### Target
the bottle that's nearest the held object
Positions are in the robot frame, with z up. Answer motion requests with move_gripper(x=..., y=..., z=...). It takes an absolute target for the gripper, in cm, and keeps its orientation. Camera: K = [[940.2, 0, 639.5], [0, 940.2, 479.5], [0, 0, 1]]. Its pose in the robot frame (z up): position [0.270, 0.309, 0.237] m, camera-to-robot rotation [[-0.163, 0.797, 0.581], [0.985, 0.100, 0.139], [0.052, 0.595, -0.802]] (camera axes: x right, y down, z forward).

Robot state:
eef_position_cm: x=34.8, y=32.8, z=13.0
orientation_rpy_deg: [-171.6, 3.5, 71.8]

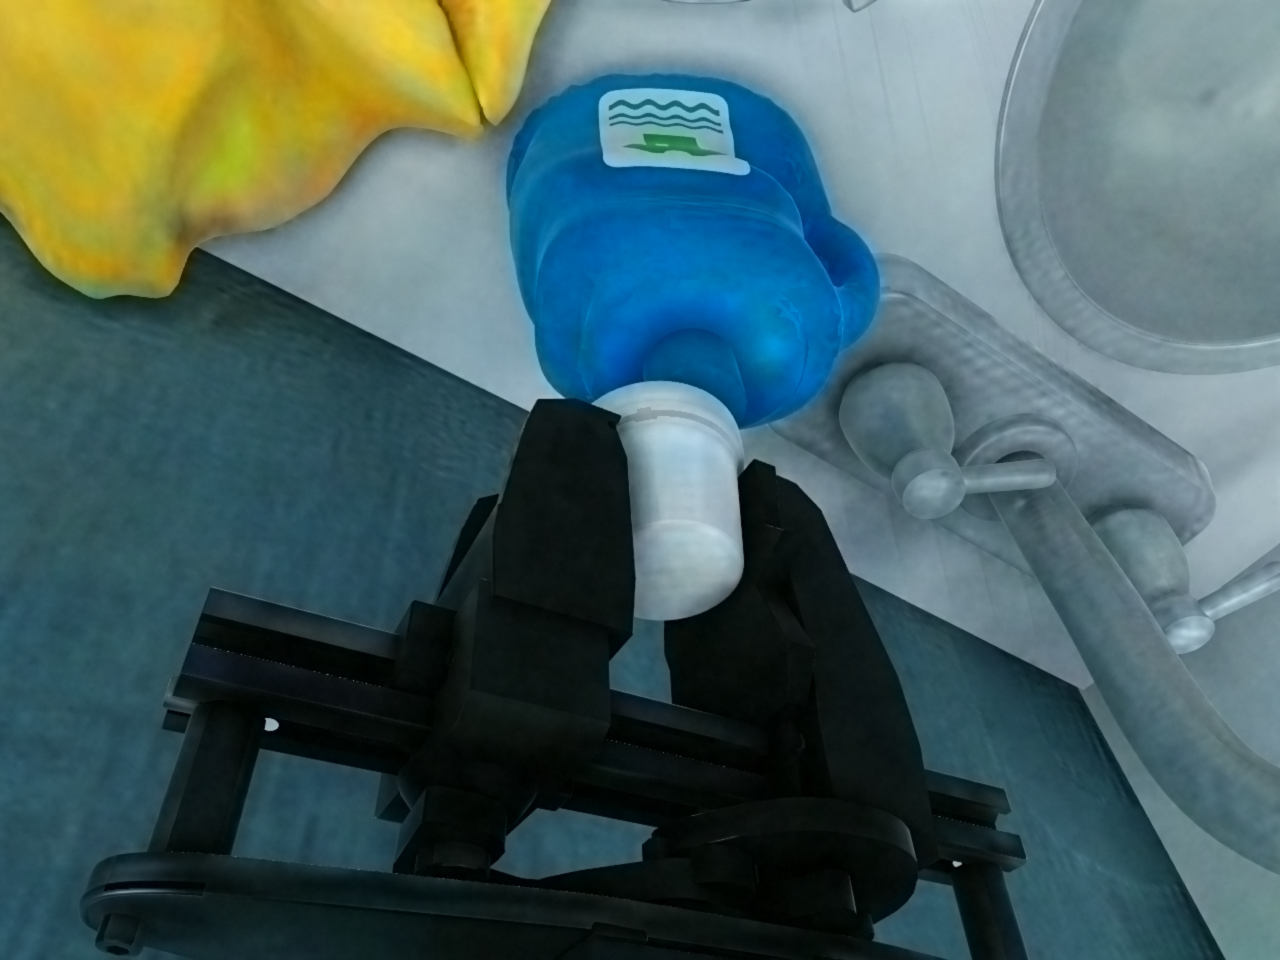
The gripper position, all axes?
x=34.8, y=32.8, z=13.0
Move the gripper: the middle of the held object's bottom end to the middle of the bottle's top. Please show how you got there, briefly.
Now at x=34.8, y=32.8, z=13.0
Move by x=0.0, y=0.8, z=-1.2
x: 34.8 + 0.0 = 34.8
y: 32.8 + 0.8 = 33.6
z: 13.0 - 1.2 = 11.8
Answer: move_gripper(x=34.8, y=33.6, z=11.8)
